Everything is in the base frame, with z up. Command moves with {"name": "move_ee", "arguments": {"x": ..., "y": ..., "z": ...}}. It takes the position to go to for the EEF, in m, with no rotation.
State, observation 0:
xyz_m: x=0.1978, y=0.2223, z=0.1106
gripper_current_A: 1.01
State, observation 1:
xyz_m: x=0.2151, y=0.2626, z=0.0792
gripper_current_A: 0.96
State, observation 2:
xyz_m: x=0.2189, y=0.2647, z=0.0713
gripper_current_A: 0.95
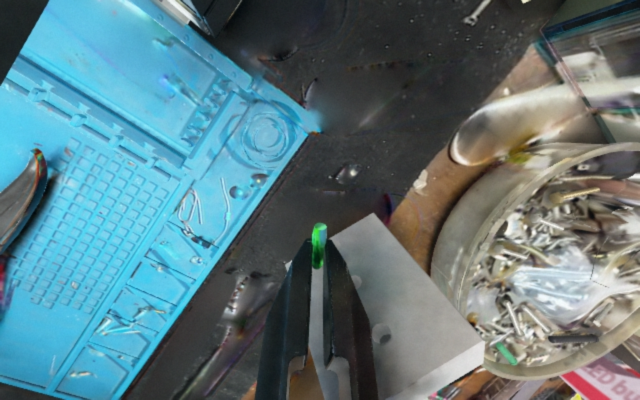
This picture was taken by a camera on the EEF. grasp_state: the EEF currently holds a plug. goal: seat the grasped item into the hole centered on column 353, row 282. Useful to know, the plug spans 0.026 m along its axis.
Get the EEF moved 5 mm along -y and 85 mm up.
{"name": "move_ee", "arguments": {"x": 0.2189, "y": 0.2597, "z": 0.1563}}
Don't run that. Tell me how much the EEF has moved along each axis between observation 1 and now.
x=0.0038, y=0.0021, z=-0.0079
